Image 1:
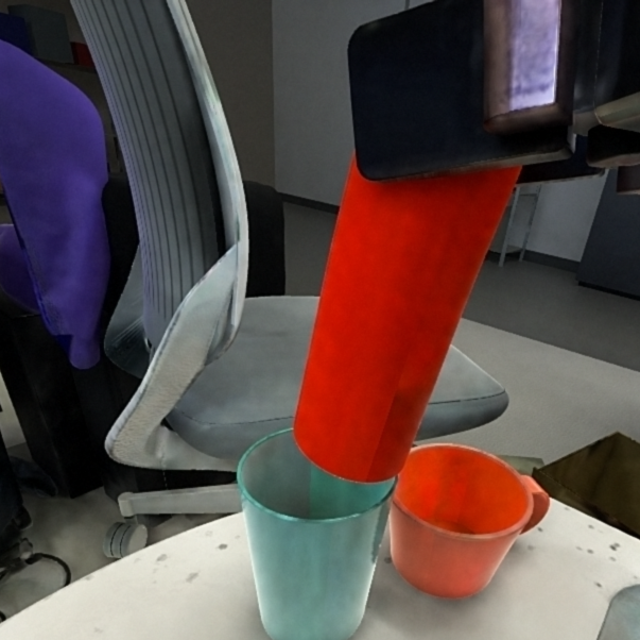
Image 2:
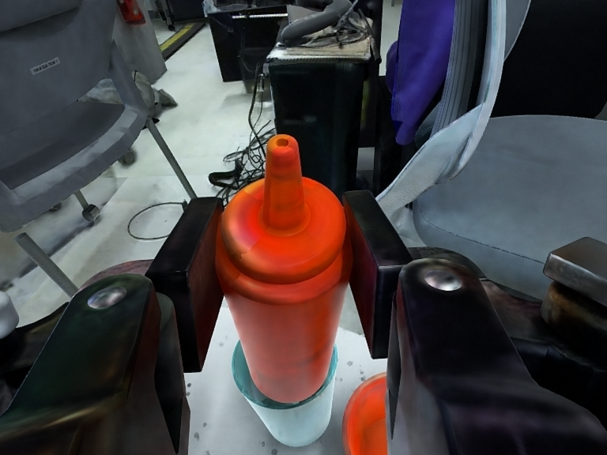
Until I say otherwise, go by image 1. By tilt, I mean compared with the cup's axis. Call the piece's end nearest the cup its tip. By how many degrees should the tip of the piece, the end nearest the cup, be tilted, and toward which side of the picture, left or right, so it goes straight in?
15° to the right
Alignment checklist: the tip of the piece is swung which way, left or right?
left
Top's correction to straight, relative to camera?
2° away from the camera.
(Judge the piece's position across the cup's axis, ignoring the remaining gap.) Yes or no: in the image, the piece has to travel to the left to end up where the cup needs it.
Yes
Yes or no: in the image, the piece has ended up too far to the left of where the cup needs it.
No
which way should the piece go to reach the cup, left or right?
left
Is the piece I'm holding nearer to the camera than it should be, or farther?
It's nearer than it should be.
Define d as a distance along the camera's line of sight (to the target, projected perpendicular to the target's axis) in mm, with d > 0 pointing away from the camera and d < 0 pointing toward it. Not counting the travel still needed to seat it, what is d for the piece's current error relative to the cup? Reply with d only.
-1.7
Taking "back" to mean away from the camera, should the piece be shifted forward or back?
back
